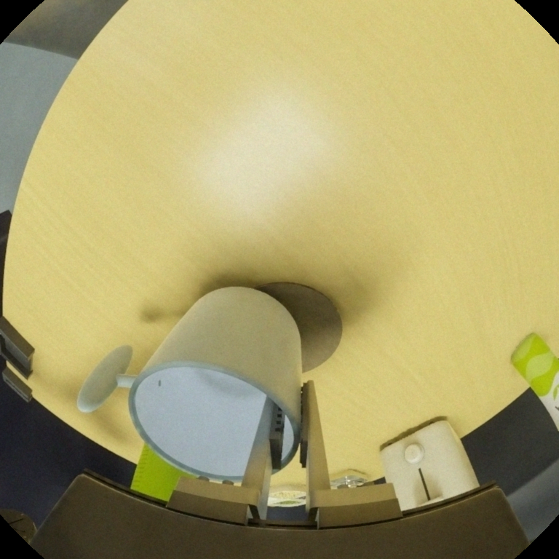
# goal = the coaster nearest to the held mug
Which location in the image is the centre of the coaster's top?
(281, 337)
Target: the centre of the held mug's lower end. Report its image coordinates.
(239, 344)
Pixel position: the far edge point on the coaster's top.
(276, 376)
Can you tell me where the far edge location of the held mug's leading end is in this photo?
(238, 391)
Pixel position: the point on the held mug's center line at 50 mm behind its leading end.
(226, 383)
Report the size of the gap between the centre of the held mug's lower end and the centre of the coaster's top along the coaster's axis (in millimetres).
19.3 mm
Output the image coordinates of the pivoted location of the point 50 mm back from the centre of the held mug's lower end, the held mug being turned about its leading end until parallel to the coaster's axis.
(231, 399)
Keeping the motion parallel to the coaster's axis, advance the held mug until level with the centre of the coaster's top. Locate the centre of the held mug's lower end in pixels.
(242, 328)
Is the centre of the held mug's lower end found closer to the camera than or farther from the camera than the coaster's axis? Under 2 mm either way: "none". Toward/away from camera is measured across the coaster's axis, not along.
closer
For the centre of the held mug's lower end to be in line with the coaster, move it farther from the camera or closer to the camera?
farther
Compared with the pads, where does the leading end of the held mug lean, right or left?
left
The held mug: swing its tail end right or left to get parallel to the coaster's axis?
right
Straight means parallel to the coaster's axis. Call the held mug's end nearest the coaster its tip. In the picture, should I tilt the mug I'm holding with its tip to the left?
Yes
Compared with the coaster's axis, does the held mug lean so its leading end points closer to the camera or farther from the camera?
farther
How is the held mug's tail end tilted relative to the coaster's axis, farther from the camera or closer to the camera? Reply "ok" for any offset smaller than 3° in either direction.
closer
